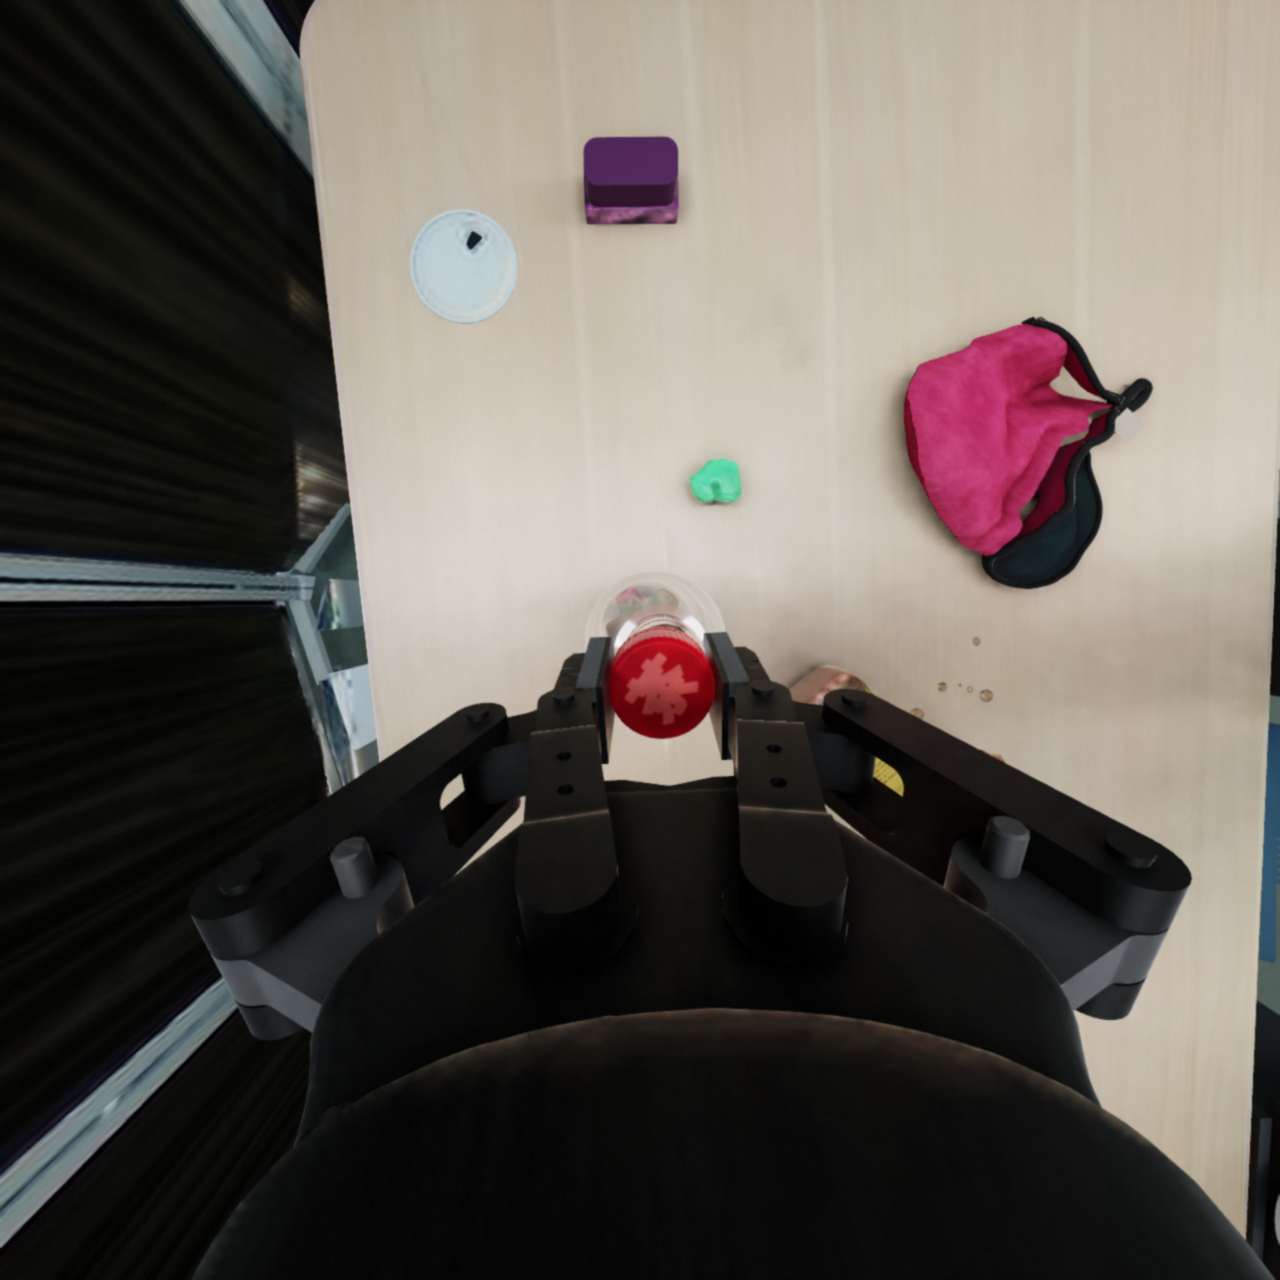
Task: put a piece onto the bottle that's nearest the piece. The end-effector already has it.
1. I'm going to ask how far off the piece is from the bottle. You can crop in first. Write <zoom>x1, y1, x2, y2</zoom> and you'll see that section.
<zoom>540, 560, 760, 780</zoom>
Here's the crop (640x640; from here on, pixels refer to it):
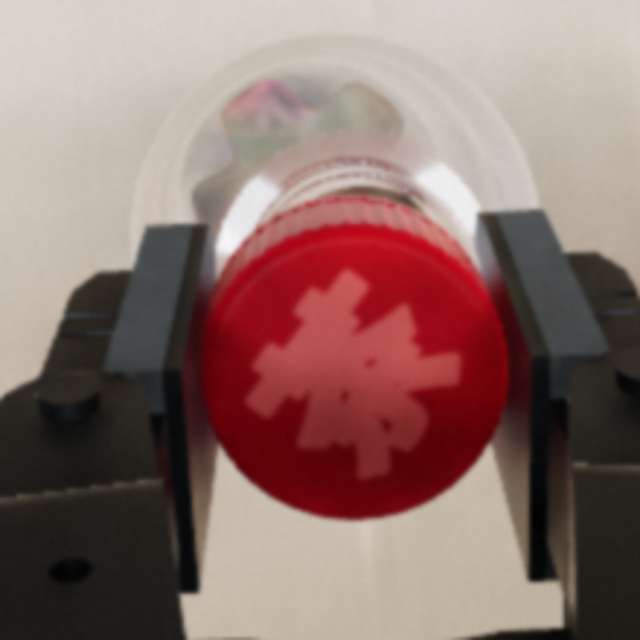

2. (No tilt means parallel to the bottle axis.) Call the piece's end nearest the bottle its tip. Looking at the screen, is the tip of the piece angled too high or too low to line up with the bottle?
Too high

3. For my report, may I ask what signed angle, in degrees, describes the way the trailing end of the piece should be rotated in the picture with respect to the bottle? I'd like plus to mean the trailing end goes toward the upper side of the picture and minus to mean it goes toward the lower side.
+5.9°

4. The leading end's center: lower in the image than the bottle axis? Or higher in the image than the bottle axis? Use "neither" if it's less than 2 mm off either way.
Lower

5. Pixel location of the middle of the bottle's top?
[364, 290]

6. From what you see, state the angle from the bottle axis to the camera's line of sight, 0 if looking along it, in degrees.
7.9 degrees

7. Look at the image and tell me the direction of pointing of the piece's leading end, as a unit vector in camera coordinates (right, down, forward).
[0.01, -0.19, 0.98]

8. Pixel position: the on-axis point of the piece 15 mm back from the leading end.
[353, 376]

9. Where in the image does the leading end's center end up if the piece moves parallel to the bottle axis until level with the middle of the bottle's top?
[348, 331]

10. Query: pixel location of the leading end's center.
[349, 334]

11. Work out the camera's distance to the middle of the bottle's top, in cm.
15.4 cm
